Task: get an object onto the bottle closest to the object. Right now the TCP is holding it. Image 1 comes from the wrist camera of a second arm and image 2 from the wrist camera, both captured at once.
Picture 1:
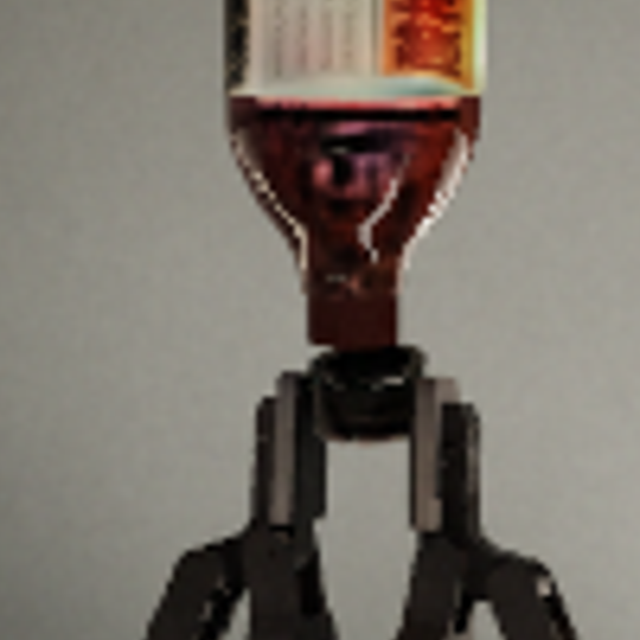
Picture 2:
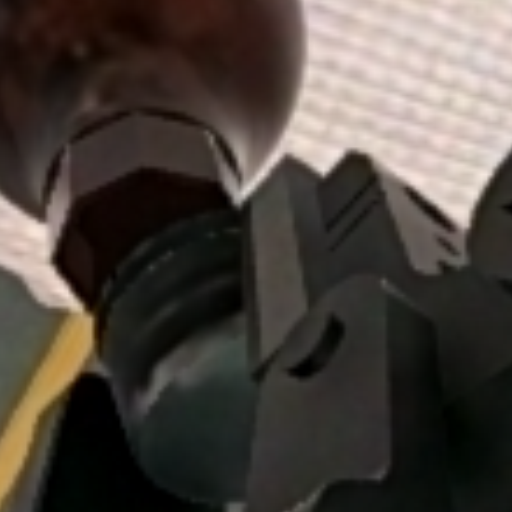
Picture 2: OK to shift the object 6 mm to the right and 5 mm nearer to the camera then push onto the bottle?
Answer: Not yet. That move goes the wrong way. Tilt the object's tail end 7° to the left and 4° nearer to the camera, pivoting on its leading end. Shift the object 6 mm to the left and 5 mm nearer to the camera. Then guide it straight on.
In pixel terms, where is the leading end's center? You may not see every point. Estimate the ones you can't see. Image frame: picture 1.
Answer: [367, 361]
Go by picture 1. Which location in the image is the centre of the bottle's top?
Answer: [352, 340]
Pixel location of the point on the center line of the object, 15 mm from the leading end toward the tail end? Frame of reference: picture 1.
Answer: [372, 417]
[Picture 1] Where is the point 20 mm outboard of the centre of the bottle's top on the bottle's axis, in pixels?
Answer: [353, 419]
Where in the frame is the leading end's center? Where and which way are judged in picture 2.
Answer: [221, 310]
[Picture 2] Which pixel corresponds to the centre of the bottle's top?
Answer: [154, 252]
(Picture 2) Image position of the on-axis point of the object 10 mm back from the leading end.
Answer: [249, 370]
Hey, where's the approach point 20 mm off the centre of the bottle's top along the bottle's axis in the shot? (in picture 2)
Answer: [175, 367]
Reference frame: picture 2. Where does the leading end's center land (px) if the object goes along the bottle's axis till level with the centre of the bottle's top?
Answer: [212, 275]
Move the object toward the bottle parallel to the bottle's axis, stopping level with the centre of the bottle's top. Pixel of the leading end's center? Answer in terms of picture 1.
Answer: [367, 334]
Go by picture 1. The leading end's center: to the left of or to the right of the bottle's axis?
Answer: Right
